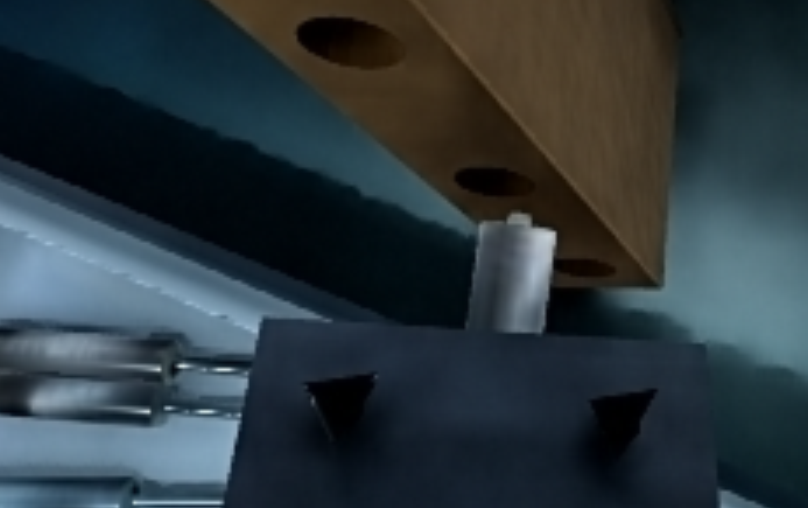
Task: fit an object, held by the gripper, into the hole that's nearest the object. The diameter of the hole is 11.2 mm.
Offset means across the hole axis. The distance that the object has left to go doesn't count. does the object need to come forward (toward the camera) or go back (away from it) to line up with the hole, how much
forward, 4.3 mm

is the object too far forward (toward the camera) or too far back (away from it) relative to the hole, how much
too far back, 4.3 mm

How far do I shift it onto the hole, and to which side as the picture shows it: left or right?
4.0 mm to the left

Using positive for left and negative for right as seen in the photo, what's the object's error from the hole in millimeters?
-4.0 mm

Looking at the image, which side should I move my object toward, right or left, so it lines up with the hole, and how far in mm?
Left, 4.0 mm

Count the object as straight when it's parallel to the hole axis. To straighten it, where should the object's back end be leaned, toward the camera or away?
It should be leaned toward the camera.
